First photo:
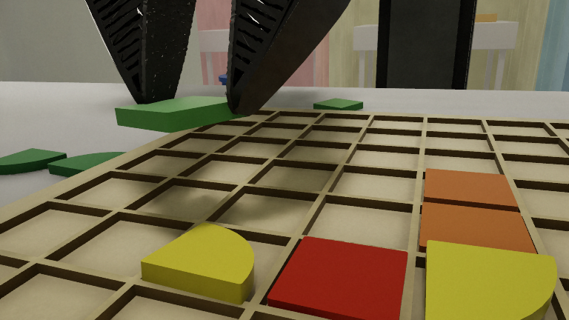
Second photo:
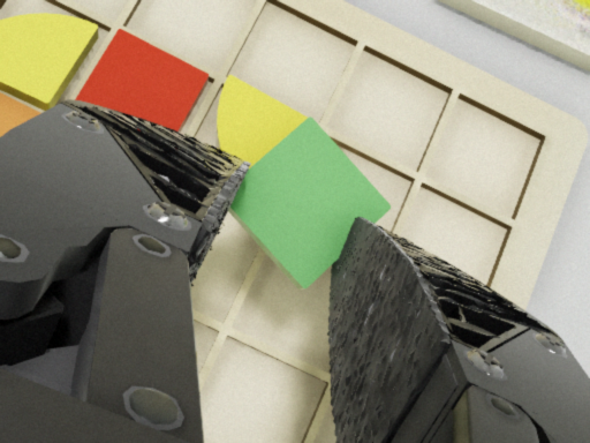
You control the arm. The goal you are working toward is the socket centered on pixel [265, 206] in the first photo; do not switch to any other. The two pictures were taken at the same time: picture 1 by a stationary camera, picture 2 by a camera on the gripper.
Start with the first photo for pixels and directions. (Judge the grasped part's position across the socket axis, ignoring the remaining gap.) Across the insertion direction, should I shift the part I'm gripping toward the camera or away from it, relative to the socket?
I should shift it away from the camera.
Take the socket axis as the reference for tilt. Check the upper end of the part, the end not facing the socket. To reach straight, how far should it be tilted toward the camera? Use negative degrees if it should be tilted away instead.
4.3°
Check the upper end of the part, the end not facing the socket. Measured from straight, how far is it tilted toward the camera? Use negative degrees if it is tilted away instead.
-4.3°
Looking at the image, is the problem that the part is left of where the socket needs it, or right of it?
It's left of it.
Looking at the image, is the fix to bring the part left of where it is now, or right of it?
The fix is to bring it right.
